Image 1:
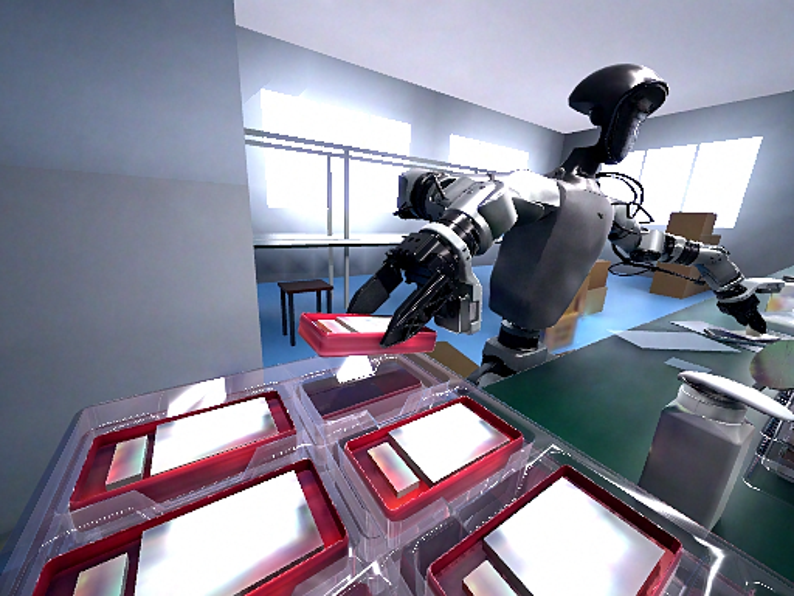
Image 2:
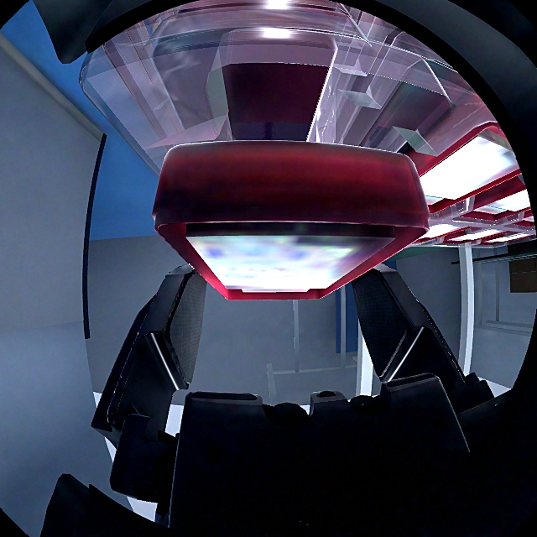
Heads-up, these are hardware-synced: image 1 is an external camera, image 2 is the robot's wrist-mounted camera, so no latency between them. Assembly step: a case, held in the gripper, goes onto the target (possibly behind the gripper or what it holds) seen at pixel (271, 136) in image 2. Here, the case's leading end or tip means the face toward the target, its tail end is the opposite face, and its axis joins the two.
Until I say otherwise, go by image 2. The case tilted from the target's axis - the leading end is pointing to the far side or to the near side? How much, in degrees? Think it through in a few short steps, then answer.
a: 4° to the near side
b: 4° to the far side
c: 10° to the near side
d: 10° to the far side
If it were straight, the case would be seen about 78° from end-on
It's seen about 68° from end-on
Its tail end leans 78 - 68 = 10° to the near side, so its leading end points to the far side
Answer: d
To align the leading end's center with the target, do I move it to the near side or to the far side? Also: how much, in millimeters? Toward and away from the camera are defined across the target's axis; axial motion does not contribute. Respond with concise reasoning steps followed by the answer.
Image 2: leading end at [279, 235], target at [271, 136]
Image 1: leading end at [368, 343], target at [366, 389]
Let g be the gap along the axis, d the offset away from image 2's camera, and s the offset to the right in image 2
s ≈ 2.1 mm
In image 2 it looks 40.2 mm out along the axis: 0.82 g + 0.57 d - 0.01 s = 40.2
In image 1 it looks 40.3 mm out along the axis: 0.85 g - 0.28 d - 0.44 s = 40.3
Solving: g = 48.7 mm, d = 0.5 mm
Answer: 0.5 mm to the near side
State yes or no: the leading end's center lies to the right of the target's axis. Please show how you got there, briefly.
Leading end at [279, 235], target at [271, 136]
Gap along the axis ≈ 48.7 mm
Pushed straight on, it lands at [275, 136]
Its miss has a component of 4.4 px right
Scale that way ≈ 2.14 px/mm
Offset = 4.4 / 2.14 = 2.1 mm
Answer: Yes
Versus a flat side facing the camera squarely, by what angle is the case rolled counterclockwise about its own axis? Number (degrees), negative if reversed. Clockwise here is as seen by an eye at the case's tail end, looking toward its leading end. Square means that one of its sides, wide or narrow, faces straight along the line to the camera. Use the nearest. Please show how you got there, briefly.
Across its leading end, its midline runs from [209, 236] to [347, 236]
Square to the camera, that would run from [210, 238] to [348, 234]
So it's rolled about 5° clockwise
Answer: -5
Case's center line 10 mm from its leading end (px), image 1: [370, 332]
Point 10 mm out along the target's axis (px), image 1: [366, 380]
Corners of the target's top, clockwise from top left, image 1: [302, 396], [403, 367], [424, 383], [316, 418]
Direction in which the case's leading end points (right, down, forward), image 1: [-0.17, 0.97, 0.15]
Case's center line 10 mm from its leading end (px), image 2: [280, 259]
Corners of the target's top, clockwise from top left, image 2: [214, 39], [341, 42], [294, 182], [240, 183]
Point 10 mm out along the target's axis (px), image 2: [271, 153]
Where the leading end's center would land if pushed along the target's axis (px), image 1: [367, 390]
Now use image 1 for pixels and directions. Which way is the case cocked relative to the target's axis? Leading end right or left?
Left
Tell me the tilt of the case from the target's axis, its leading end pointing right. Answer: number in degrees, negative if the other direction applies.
-8
